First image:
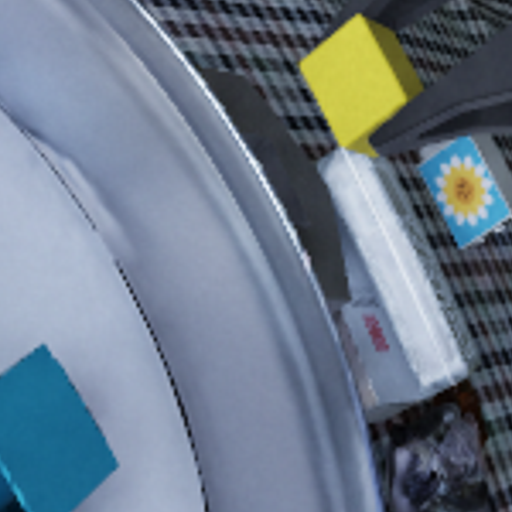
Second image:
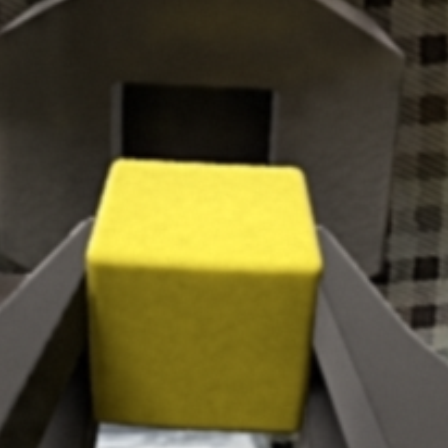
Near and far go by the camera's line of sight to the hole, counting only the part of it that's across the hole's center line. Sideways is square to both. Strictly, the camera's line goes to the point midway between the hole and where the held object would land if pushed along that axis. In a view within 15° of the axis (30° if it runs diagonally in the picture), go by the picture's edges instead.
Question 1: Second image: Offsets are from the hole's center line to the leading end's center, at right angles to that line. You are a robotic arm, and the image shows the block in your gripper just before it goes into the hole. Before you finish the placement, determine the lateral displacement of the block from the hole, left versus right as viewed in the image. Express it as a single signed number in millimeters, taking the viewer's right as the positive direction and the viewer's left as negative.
+3.2 mm
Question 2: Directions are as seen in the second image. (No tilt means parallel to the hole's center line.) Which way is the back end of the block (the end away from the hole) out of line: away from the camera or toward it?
Away from the camera
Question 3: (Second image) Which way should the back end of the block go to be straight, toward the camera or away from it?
Toward the camera, by 4°.
